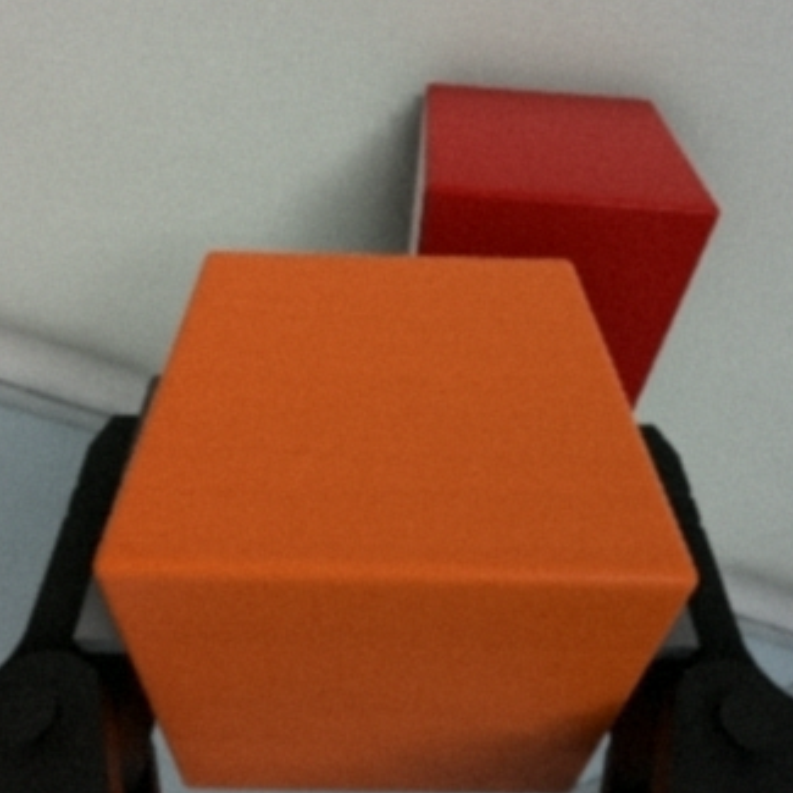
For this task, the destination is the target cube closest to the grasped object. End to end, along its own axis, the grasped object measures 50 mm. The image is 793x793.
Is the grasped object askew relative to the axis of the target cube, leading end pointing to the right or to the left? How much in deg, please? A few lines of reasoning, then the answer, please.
Leading end at (382, 387)
50 mm back along its center line: (385, 709)
If it were straight, that would be at (357, 713)
The difference has a component of 29.3 px to the right
At about 9.44 px/mm, that's 29.3 / 9.44 = 3.1 mm
Its tail end leans asin(3.1 / 50) = 4° that way, so its leading end points to the left
Final answer: Left, 4 deg
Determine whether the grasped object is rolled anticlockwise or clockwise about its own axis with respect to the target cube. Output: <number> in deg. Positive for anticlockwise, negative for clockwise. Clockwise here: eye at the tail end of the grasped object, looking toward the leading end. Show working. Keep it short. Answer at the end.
Across its leading end, its midline runs from (225, 383) to (539, 391)
Matched to the target cube, that would run from (225, 380) to (538, 394)
So it's rolled about 2° anticlockwise
Final answer: 2
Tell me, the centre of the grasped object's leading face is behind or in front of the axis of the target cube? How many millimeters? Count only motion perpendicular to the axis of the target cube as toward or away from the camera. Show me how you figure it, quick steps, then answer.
Leading end at (382, 387), target cube at (542, 317)
Gap along the axis ≈ 26.5 mm
Pushed straight on, it lands at (390, 290)
Its miss has a component of 37.4 px toward the viewer
Scale that way ≈ 4.26 px/mm
Offset = 37.4 / 4.26 = 8.8 mm
Final answer: In front, 8.8 mm
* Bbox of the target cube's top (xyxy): [400, 187, 725, 418]
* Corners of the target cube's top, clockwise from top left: (425, 187), (725, 211), (633, 418), (400, 398)
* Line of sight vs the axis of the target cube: 38 deg
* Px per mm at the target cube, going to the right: 5.4
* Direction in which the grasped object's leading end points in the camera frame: [0.01, -0.65, 0.76]
